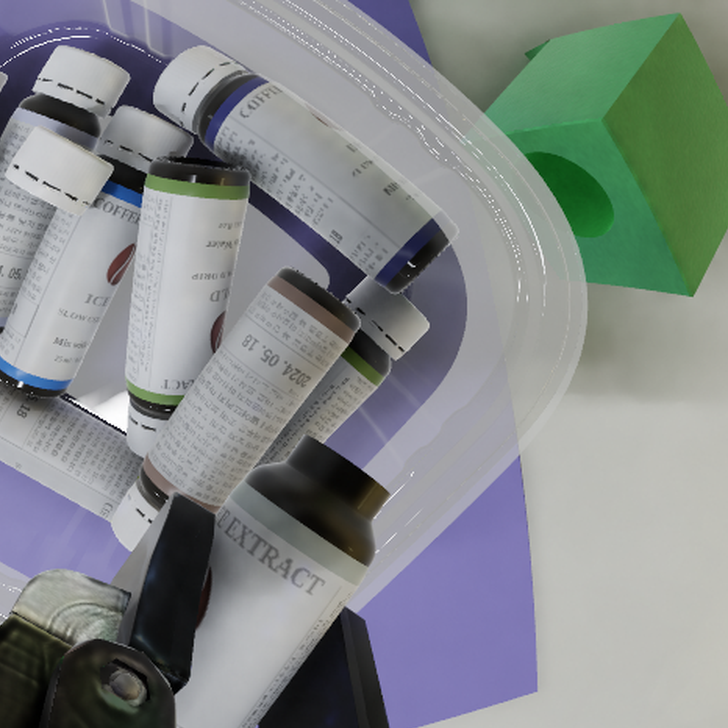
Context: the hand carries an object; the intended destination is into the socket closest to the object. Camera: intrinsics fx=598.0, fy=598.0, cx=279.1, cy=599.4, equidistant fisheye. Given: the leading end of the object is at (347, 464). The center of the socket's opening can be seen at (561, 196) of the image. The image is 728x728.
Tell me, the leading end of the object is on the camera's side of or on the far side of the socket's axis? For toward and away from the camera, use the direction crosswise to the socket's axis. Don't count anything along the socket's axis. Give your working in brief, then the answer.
Leading end at (347, 464), socket at (561, 196)
Gap along the axis ≈ 80.3 mm
Pushed straight in, it lands at (584, 135)
Its miss has a component of 62.1 px towards the camera
Scale that way ≈ 2.92 px/mm
Offset = 62.1 / 2.92 = 21.3 mm
Answer: Camera's side
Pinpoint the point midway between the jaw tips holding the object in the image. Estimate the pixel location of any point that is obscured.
(239, 597)
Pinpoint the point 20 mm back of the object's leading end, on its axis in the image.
(272, 571)
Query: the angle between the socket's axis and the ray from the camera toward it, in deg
52
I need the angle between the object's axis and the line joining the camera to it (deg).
86
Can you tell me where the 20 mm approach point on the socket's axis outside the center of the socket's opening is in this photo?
(520, 254)
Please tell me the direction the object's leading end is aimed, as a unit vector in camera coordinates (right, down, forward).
[0.57, -0.80, -0.17]
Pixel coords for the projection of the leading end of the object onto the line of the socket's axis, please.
(357, 485)
